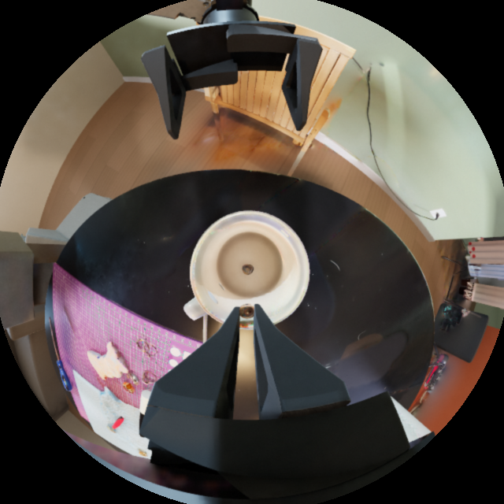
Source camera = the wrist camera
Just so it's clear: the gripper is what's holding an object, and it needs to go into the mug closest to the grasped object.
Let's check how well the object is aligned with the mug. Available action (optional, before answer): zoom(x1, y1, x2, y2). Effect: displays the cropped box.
zoom(110, 170, 360, 420)
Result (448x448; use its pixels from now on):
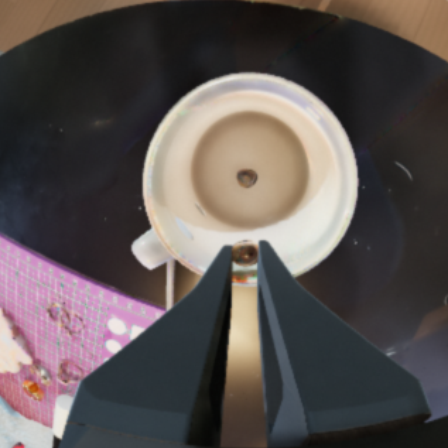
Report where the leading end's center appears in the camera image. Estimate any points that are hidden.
(246, 251)
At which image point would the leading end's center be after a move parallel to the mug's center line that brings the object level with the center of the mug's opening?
(246, 249)
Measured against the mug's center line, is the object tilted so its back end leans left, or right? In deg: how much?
Hard to tell from this view: somewhere between 20° left and 32° right. A closer look or another angle would help.
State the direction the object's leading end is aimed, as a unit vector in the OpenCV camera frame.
[-0.05, -0.40, 0.91]
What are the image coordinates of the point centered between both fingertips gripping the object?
(245, 256)
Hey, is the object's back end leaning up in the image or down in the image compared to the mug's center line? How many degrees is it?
Can't tell exactly from this view: probably between 23° up and 29° down. I'd look again from closer, or from another side.
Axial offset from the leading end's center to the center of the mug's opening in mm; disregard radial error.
Unclear from nearly end-on: about 0 to 5 mm. A look from the side would settle it.
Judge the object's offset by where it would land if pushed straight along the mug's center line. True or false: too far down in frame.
True
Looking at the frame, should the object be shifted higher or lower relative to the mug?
Higher
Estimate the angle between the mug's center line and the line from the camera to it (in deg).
7°
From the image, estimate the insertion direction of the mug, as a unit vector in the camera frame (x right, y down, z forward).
[-0.03, 0.00, 1.00]
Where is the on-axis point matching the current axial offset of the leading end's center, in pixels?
(248, 187)
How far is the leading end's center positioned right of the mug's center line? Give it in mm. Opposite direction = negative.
-0.8
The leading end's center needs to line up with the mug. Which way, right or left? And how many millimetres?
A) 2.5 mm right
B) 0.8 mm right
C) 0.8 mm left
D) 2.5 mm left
B
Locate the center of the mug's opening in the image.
(248, 186)
